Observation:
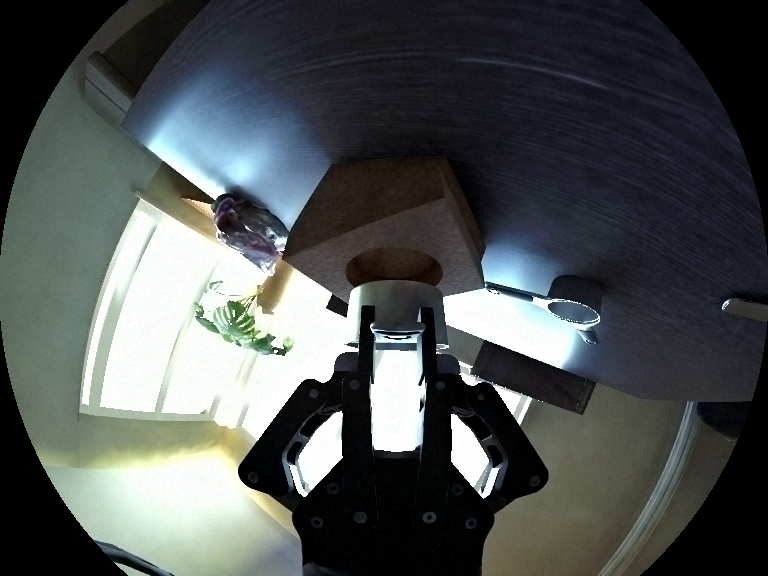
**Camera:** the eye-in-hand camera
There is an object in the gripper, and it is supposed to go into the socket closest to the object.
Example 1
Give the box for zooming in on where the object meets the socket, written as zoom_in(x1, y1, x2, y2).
zoom_in(300, 200, 500, 400)
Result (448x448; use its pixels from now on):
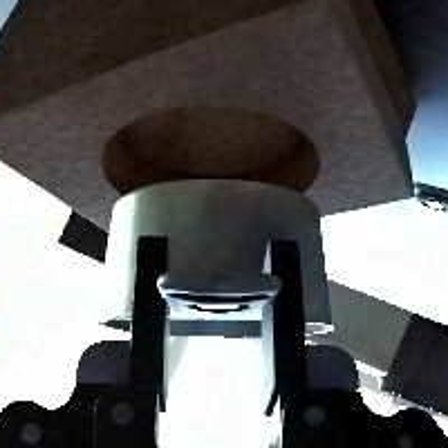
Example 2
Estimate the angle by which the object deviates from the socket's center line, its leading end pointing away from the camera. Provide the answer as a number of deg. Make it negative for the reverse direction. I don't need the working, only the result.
-11
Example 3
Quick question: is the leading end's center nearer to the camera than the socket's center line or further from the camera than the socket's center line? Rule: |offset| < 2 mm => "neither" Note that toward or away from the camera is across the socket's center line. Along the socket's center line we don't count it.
further
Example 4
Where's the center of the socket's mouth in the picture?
(210, 171)
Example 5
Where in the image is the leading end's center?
(216, 211)
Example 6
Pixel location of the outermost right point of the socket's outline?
(318, 172)
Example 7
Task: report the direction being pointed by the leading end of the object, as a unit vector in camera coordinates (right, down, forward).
[0.03, -0.95, 0.30]
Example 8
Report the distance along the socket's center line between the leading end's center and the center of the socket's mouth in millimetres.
13.0 mm
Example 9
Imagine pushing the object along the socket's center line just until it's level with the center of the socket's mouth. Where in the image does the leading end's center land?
(216, 181)
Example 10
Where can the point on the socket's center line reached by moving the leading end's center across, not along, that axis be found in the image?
(210, 201)
